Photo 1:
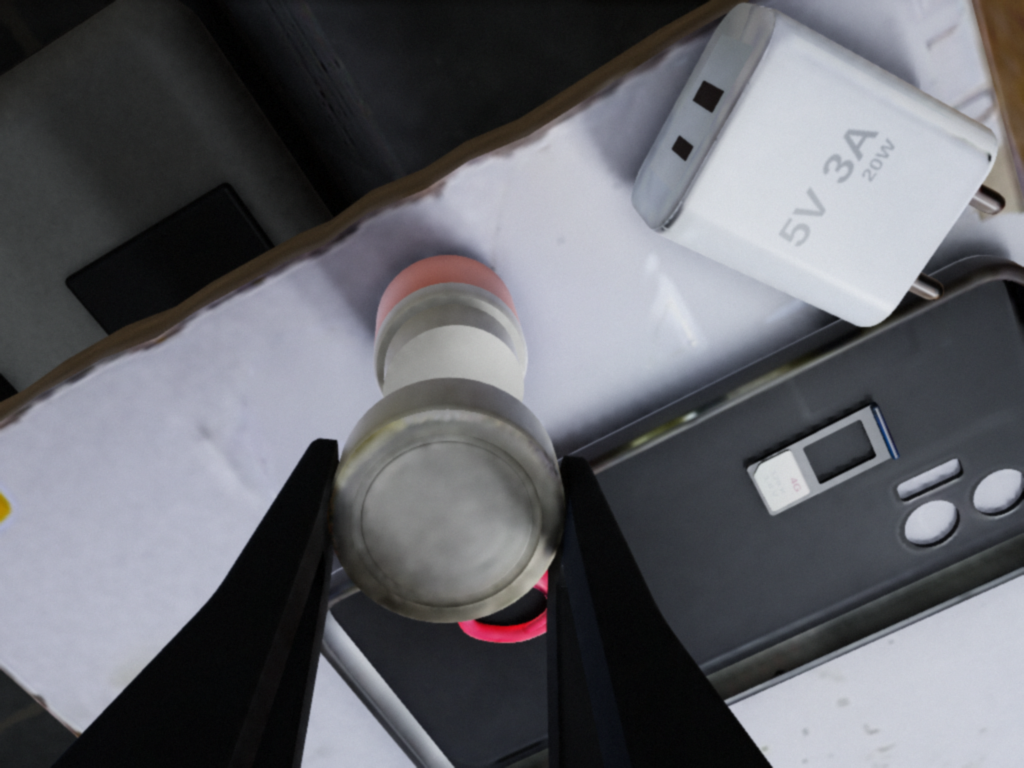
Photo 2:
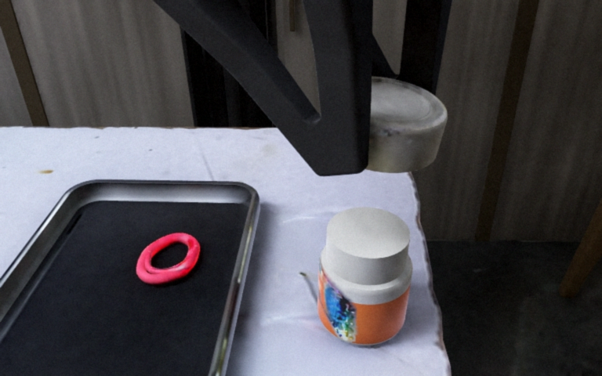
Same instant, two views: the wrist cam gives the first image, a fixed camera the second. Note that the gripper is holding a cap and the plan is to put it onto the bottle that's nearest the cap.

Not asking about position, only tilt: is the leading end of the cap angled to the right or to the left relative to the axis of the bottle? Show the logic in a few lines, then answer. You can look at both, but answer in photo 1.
Leading end at [448, 482]
10 mm back along its center line: [446, 516]
If it were straight, that would be at [451, 522]
The difference has a component of 3.9 px to the left
At about 7.55 px/mm, that's 3.9 / 7.55 = 0.5 mm
Its back end leans asin(0.5 / 10) = 3° that way, so its leading end points to the right
Answer: Right
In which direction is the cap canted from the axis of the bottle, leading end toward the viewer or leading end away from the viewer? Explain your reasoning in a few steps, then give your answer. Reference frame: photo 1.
If it were straight, the cap would be seen about 32° from end-on
It's seen about 27° from end-on
Its back end leans 32 - 27 = 5° toward the viewer, so its leading end points away from the viewer
Answer: Away
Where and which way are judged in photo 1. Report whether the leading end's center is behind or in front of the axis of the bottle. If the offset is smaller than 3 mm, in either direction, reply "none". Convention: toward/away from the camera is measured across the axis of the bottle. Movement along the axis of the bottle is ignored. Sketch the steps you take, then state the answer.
Photo 1: leading end at [448, 482], bottle at [454, 392]
Photo 2: leading end at [376, 142], bottle at [368, 231]
Let g be the gap along the axis, d the offset away from photo 1's camera, and s the offset to the right in photo 1
s ≈ -1.9 mm
In photo 1 it looks 12.8 mm out along the axis: 0.45 g + 0.89 d + 0.01 s = 12.8
In photo 2 it looks 23.8 mm out along the axis: 0.79 g + 0.23 d - 0.57 s = 23.8
Solving: g = 28.8 mm, d = -0.2 mm
Answer: none
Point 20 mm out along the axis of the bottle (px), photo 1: [459, 451]
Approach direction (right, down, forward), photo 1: [-0.09, -0.44, 0.89]
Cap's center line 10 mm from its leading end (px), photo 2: [382, 108]
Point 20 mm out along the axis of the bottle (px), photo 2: [371, 173]
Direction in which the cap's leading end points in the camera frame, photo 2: [-0.09, 0.83, 0.55]
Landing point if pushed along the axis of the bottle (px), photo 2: [371, 227]
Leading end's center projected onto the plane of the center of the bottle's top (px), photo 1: [443, 391]
